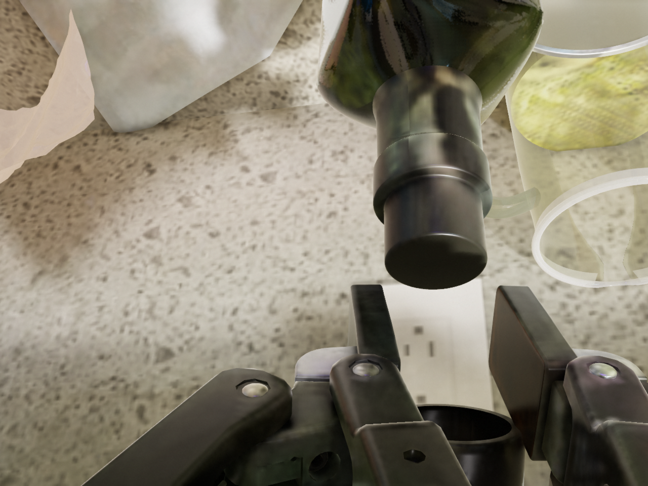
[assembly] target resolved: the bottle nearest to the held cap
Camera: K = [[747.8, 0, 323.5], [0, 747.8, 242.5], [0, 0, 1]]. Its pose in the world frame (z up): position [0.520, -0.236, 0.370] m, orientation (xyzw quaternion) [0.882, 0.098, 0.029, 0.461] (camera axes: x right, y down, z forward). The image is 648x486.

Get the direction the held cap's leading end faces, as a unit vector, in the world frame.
[-0.13, 0.60, -0.79]

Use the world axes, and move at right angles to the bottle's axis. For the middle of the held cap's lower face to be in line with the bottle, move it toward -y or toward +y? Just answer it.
-y

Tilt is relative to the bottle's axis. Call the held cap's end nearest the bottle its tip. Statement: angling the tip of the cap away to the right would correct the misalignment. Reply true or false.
false

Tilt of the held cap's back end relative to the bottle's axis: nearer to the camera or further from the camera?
further

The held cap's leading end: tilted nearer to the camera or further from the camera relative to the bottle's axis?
nearer

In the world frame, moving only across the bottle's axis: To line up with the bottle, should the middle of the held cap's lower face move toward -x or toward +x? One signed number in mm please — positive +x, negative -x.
+0.2

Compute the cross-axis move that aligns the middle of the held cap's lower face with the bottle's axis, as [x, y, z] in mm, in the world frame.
[0.2, -3.9, 0.0]

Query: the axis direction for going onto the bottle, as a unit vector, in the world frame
[0.00, 0.00, -1.00]

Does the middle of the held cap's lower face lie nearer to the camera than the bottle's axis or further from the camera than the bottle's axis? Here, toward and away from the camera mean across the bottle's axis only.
nearer

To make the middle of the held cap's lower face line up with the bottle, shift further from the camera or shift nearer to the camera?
further

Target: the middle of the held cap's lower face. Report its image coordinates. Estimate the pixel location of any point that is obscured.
(449, 421)

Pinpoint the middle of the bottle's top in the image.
(435, 264)

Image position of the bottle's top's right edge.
(488, 261)

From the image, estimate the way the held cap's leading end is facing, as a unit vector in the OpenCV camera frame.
[0.02, -1.00, -0.05]

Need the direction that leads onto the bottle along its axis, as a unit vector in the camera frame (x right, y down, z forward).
[0.04, -0.82, 0.57]

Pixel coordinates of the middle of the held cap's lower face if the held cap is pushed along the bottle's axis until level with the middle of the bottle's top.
(439, 255)

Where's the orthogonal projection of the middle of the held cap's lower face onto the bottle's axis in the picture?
(444, 428)
